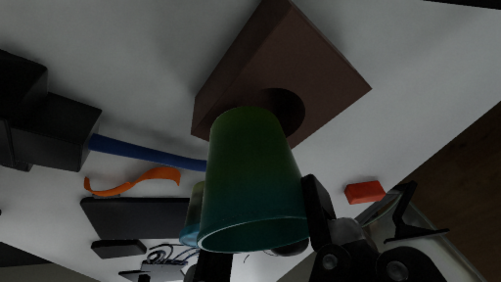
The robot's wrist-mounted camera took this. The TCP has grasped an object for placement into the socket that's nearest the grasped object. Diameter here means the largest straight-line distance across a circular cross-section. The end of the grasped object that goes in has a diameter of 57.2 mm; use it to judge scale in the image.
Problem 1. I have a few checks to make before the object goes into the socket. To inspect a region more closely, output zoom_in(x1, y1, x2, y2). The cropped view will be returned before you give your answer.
zoom_in(110, 10, 380, 280)
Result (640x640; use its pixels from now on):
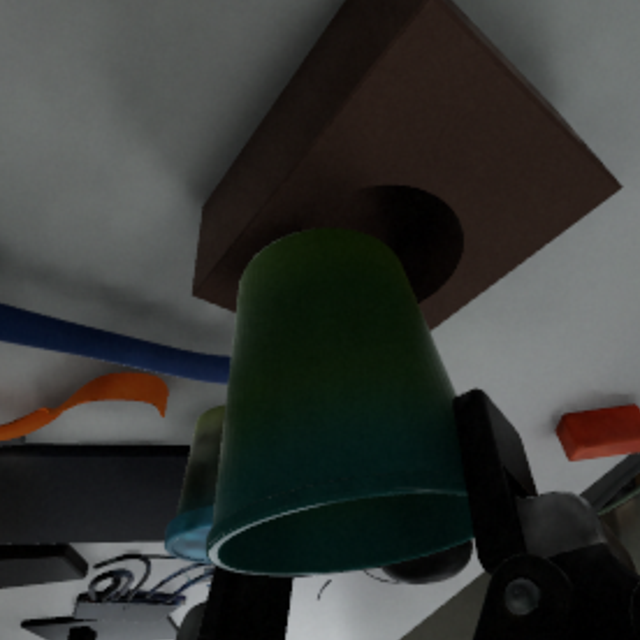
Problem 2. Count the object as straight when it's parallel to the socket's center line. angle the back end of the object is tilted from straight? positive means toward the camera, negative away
-3.7°
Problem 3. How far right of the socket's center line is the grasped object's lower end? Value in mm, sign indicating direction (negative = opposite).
-19
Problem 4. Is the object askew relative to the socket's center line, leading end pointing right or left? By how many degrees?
0.9 deg left
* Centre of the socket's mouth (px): [377, 259]
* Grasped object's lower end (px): [321, 285]
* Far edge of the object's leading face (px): [333, 330]
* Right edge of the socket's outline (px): [464, 243]
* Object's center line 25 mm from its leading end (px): [331, 350]
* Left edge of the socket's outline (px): [291, 275]
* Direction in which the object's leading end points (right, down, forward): [-0.13, -0.78, 0.61]
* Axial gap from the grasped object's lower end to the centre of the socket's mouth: 9 mm
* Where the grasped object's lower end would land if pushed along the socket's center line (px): [319, 265]
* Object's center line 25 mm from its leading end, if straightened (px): [329, 347]
